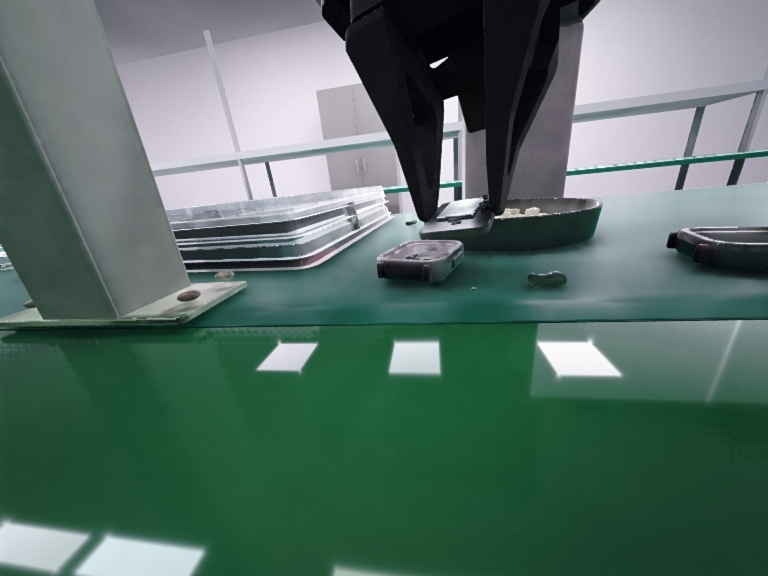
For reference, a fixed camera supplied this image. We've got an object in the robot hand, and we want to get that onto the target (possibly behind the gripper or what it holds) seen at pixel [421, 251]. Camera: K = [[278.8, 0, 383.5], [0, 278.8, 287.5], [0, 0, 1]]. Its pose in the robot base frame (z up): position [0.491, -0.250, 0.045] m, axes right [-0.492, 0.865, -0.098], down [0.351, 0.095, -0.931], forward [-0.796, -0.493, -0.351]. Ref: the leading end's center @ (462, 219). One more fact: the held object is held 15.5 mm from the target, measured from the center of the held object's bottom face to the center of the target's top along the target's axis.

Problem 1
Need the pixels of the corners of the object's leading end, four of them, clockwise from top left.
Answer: (443, 209), (502, 200), (488, 234), (418, 240)
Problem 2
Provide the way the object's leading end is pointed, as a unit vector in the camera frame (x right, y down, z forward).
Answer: [0.29, 0.83, 0.48]
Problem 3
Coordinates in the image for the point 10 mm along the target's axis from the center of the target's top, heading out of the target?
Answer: (420, 232)
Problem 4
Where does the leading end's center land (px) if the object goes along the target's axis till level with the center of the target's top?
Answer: (462, 253)
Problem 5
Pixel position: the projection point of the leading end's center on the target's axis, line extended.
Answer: (420, 220)
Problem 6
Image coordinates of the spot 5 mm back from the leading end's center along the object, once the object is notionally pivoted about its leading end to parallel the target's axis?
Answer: (462, 208)
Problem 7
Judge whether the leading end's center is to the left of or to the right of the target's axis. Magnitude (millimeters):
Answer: Right, 19.5 mm
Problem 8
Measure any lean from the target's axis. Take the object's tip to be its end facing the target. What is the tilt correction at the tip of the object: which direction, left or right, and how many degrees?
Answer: Left, 9.3°
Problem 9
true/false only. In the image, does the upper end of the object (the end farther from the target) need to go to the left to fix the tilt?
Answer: false
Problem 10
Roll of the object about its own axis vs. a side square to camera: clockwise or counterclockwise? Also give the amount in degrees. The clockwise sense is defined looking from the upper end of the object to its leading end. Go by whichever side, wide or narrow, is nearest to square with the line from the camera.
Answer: Clockwise, 16.7°
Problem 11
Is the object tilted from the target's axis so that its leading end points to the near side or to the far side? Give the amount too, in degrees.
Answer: Far side, 11.2°
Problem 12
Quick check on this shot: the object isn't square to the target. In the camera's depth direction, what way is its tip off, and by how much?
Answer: Away from the camera, 11.2°
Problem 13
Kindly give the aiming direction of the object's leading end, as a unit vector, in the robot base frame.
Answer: [-0.23, 0.09, -0.97]
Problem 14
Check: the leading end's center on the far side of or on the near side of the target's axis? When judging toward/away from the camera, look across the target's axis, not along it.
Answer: Near side
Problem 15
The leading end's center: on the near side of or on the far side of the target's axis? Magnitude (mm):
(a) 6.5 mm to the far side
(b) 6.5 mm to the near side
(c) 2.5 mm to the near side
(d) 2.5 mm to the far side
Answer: b
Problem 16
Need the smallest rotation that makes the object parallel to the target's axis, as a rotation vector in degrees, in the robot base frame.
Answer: [-5, -14, 0]
